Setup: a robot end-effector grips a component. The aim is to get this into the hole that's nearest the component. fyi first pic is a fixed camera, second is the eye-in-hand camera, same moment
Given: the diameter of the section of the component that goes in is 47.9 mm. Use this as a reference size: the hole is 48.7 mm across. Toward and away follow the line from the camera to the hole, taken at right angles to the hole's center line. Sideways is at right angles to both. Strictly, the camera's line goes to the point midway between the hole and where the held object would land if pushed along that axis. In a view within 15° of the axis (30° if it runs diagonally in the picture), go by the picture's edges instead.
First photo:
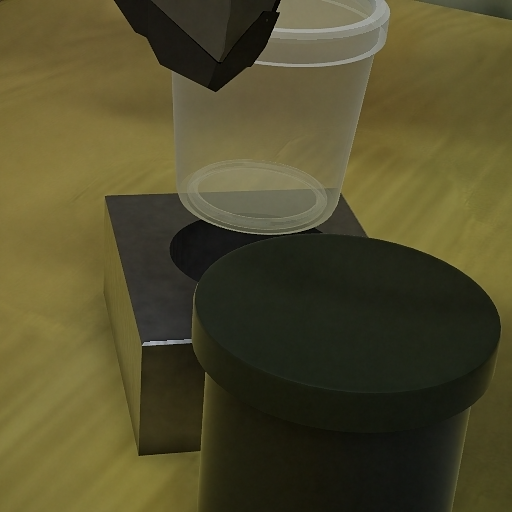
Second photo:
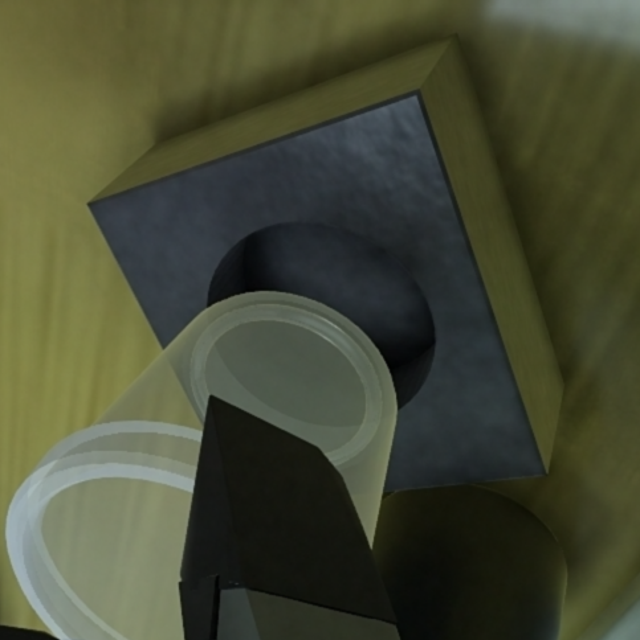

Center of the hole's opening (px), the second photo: (316, 331)
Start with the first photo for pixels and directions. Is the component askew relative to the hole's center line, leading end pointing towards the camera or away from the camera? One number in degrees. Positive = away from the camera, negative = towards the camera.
1
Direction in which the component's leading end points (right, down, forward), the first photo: [-0.09, 0.87, 0.49]
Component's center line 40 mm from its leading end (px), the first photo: (270, 61)
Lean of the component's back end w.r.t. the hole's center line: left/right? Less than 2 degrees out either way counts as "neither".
neither
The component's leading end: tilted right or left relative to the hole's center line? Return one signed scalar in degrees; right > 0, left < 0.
-1
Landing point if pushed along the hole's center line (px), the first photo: (252, 255)
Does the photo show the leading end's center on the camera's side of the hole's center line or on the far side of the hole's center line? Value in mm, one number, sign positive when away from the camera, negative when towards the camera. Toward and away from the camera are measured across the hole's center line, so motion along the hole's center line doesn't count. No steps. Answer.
-2.1
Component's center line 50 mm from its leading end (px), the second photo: (190, 568)
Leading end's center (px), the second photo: (286, 386)
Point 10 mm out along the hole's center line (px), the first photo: (258, 220)
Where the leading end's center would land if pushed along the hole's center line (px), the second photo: (313, 339)
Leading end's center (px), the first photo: (256, 199)
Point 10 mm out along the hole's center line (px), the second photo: (301, 356)
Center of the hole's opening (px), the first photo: (256, 252)
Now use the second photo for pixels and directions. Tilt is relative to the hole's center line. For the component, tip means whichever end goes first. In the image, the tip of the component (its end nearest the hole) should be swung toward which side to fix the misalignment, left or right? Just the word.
right
